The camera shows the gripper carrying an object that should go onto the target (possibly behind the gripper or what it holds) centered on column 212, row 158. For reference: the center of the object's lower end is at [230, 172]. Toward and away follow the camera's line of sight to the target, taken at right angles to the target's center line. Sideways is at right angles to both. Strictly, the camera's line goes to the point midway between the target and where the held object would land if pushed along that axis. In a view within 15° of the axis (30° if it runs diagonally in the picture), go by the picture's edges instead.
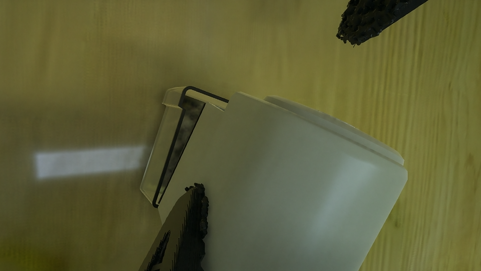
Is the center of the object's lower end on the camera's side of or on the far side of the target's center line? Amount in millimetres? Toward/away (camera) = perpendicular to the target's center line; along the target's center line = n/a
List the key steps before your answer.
Leading end at [230, 172], target at [212, 158]
Gap along the axis ≈ 13.2 mm
Pushed straight on, it lands at [218, 166]
Its miss has a component of 9.1 px away from the camera
Scale that way ≈ 1.91 px/mm
Offset = 9.1 / 1.91 = 4.8 mm
Answer: 4.8 mm to the far side

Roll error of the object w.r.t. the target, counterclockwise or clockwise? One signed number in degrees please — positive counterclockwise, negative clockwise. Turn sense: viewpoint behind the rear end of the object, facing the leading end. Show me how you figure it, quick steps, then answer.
Across its leading end, its midline runs from [207, 221] to [254, 123]
Matched to the target, that would run from [211, 222] to [250, 121]
So it's rolled about 5° clockwise
Answer: -5

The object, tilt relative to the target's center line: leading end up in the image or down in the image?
Up

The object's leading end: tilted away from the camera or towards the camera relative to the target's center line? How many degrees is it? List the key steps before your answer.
Leading end at [230, 172]
50 mm back along its center line: [276, 223]
If it were straight, that would be at [296, 208]
The difference has a component of 9.7 px towards the camera
At about 2.47 px/mm, that's 9.7 / 2.47 = 3.9 mm
Its rear end leans asin(3.9 / 50) = 4° that way, so its leading end points away from the camera
Answer: 4° away
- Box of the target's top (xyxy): [145, 82, 271, 224]
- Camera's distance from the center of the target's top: 17.4 cm
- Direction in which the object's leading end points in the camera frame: [-0.31, -0.23, 0.92]
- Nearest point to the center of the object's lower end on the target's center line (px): [224, 163]
